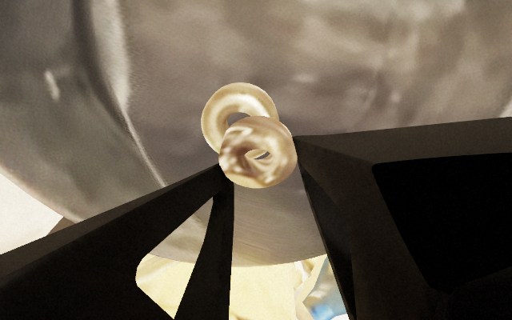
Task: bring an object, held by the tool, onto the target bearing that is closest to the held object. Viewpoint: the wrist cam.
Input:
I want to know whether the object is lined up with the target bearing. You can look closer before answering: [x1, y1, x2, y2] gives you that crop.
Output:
[170, 30, 350, 210]
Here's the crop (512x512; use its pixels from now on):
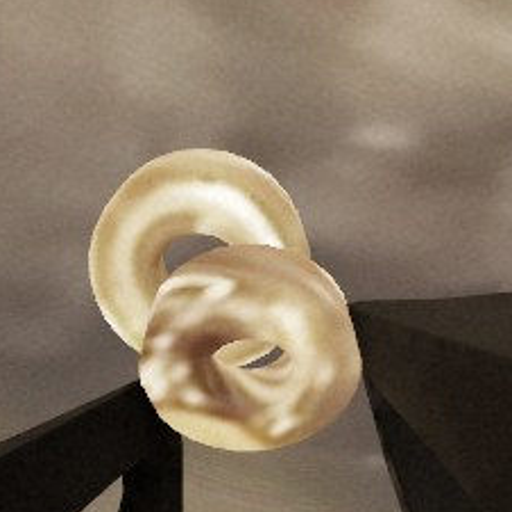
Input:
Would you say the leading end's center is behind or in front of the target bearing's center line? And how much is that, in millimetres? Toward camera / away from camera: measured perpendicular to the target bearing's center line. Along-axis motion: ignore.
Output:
Behind, 5.2 mm
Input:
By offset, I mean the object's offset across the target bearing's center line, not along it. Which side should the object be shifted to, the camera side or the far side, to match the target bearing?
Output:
The camera side, 5.2 mm.
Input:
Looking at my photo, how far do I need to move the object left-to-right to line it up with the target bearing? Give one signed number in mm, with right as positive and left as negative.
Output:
-8.8 mm
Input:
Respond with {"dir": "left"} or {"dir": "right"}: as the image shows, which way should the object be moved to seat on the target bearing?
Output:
{"dir": "left"}
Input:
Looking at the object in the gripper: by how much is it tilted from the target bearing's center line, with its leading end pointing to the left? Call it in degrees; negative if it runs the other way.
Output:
1
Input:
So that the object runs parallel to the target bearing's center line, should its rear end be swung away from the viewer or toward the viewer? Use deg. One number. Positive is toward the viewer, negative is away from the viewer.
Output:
8
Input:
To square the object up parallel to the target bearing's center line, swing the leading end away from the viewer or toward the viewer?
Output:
Away
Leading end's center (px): (248, 337)
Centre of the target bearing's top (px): (201, 277)
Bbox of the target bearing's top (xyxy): [89, 159, 311, 372]
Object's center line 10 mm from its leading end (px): (250, 376)
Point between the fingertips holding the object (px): (258, 375)
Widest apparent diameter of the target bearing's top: 224 px
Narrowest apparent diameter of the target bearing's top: 209 px
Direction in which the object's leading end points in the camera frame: [-0.02, -0.64, 0.77]
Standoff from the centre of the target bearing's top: 12.0 mm
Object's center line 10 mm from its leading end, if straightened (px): (250, 368)
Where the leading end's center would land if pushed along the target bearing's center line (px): (247, 306)
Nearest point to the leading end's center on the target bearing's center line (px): (197, 306)
